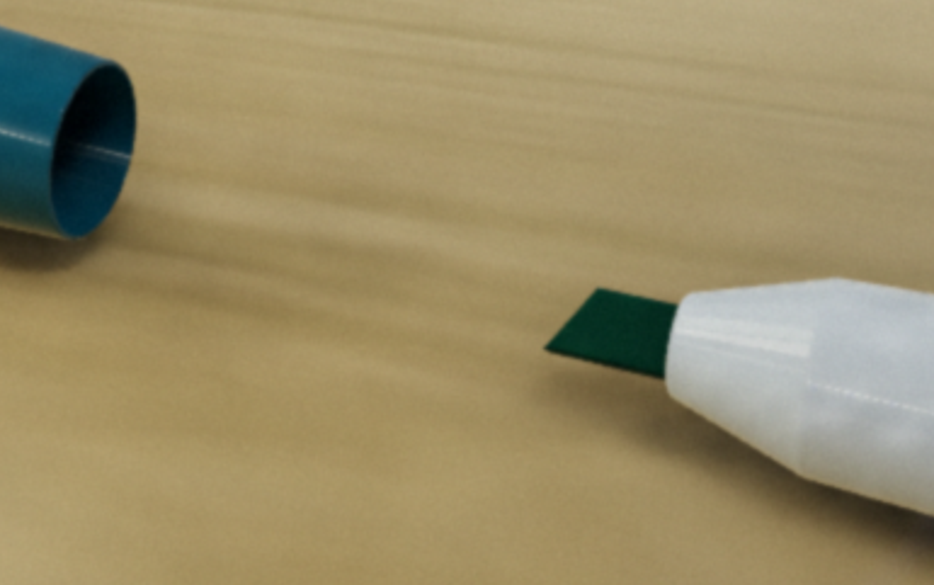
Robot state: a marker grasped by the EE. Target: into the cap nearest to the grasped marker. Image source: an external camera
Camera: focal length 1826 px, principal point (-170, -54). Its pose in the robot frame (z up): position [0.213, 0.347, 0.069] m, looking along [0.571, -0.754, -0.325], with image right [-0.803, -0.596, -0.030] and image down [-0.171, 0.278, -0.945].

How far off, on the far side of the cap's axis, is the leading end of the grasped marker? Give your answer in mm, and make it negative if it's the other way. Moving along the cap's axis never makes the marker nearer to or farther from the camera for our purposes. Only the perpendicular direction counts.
1.3
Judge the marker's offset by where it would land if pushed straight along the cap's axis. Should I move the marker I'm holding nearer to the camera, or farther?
I should move it nearer.
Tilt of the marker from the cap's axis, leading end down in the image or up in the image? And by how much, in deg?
Down, 2°
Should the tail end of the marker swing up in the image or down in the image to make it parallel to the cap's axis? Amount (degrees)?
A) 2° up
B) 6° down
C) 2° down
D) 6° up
C
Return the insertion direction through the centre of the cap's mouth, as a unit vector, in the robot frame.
[1.00, 0.00, -0.01]
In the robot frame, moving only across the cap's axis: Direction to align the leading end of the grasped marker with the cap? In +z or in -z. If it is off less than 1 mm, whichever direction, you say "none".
+z
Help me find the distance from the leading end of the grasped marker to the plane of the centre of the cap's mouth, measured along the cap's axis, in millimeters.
33.8 mm
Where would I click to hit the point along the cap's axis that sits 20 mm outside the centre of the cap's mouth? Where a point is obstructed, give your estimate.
(352, 216)
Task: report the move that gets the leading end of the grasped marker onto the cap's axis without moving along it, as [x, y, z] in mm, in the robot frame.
[0.0, -0.7, 4.0]
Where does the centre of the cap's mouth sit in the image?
(94, 150)
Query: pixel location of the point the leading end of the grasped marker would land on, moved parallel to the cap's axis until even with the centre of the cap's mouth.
(89, 202)
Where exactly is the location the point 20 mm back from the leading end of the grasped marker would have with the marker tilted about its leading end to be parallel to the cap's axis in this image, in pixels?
(904, 426)
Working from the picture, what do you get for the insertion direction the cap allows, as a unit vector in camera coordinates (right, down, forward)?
[-0.80, -0.16, 0.57]
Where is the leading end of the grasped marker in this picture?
(551, 329)
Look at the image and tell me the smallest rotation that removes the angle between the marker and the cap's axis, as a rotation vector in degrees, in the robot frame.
[0, -3, 1]
